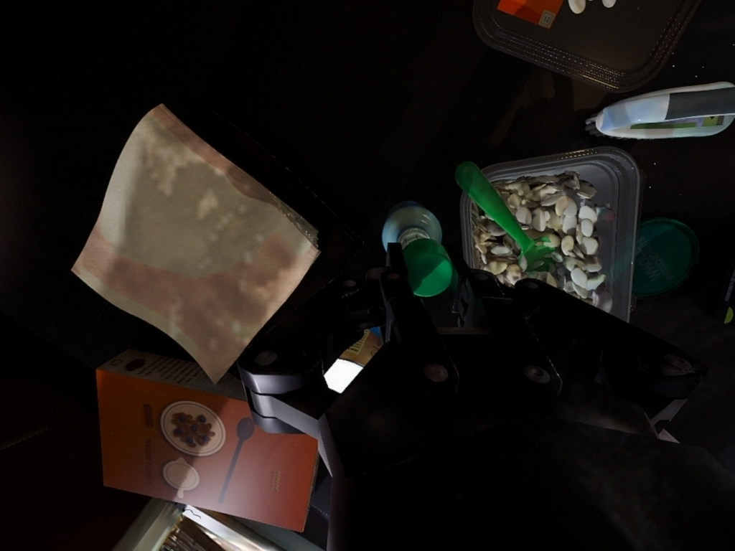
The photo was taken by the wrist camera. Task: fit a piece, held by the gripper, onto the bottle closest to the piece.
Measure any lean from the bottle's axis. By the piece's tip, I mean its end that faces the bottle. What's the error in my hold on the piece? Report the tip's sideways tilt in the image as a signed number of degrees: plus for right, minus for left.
-5°
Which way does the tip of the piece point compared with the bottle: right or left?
Left
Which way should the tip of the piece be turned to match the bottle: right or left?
Right
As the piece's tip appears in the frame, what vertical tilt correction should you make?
Tip tilted down
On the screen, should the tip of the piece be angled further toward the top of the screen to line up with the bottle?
No
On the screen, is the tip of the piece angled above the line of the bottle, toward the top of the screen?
Yes
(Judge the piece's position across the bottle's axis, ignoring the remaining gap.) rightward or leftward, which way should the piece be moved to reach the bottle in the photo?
leftward
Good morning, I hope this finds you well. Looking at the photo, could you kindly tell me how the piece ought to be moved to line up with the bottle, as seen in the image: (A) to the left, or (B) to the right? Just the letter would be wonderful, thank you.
A
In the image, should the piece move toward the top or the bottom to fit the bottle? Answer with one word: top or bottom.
bottom
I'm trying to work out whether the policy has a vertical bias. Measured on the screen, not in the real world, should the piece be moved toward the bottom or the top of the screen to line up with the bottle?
Bottom
